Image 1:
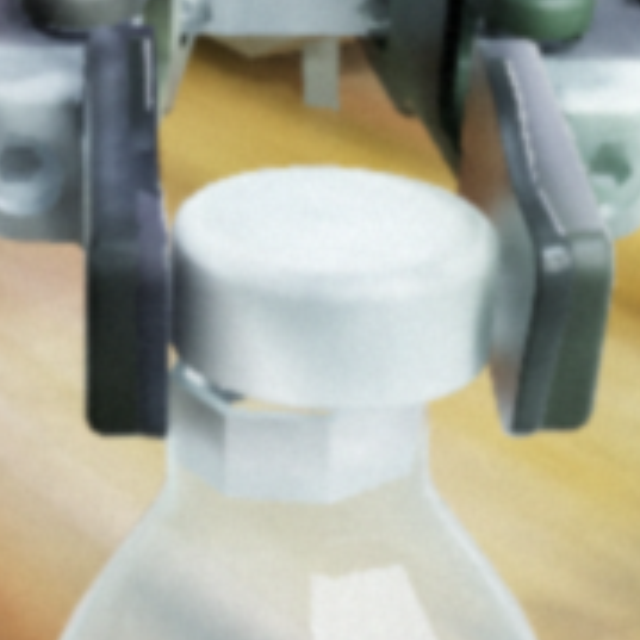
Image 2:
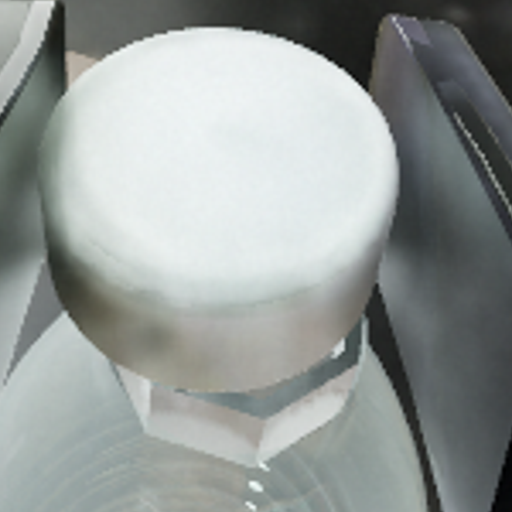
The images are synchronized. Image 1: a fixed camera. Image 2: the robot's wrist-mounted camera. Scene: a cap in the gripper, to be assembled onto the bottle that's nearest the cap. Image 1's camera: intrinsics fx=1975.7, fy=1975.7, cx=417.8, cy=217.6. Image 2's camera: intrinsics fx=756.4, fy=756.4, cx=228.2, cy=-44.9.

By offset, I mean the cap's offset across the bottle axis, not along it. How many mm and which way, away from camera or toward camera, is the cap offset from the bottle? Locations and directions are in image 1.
2 mm toward the camera.

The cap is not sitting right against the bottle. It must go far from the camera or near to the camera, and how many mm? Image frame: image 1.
Far from the camera, by 2 mm.

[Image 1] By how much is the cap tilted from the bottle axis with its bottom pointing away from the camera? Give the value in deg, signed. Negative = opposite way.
-1

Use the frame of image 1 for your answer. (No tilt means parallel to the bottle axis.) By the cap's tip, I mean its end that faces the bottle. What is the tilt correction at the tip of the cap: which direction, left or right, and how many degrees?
Right, 3°
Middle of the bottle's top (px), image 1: (297, 361)
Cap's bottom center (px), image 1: (330, 339)
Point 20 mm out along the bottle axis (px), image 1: (296, 161)
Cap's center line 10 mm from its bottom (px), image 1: (336, 238)
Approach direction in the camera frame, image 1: [-0.02, 0.92, 0.38]
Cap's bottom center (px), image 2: (214, 225)
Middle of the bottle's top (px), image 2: (240, 275)
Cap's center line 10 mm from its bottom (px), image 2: (218, 150)
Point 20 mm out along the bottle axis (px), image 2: (271, 117)
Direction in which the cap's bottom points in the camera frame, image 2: [-0.05, 0.83, 0.56]
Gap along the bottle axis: 3 mm
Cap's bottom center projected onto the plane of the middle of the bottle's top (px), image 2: (210, 249)
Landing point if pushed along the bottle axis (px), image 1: (330, 372)
